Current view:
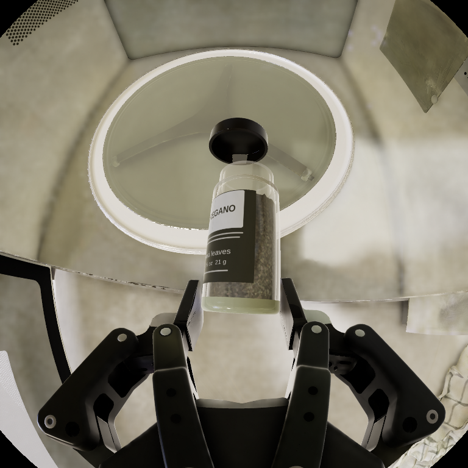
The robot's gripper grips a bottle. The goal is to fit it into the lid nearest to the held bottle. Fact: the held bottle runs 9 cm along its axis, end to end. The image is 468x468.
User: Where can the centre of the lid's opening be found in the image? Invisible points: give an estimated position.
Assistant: (238,148)
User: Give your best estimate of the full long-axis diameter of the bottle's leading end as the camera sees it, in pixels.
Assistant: 53
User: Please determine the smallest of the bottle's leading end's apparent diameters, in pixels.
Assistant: 32
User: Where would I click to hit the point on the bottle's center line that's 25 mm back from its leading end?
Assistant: (245,209)
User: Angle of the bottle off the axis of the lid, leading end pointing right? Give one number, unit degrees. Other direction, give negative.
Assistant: 0
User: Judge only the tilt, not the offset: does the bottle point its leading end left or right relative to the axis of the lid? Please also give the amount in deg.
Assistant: 0°
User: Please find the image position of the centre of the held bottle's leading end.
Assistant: (246,178)
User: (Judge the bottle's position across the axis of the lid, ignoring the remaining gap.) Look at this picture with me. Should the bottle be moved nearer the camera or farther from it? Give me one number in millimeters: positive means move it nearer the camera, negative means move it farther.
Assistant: +2 mm
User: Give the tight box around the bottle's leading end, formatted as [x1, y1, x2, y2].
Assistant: [220, 160, 273, 192]
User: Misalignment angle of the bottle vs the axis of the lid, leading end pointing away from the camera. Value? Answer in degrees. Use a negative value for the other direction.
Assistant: 5
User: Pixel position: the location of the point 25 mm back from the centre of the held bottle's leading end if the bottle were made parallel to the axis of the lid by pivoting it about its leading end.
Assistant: (245,210)
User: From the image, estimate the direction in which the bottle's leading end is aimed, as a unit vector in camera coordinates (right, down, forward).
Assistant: [0.06, -0.93, 0.36]
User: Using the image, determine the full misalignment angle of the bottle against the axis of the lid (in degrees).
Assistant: 5
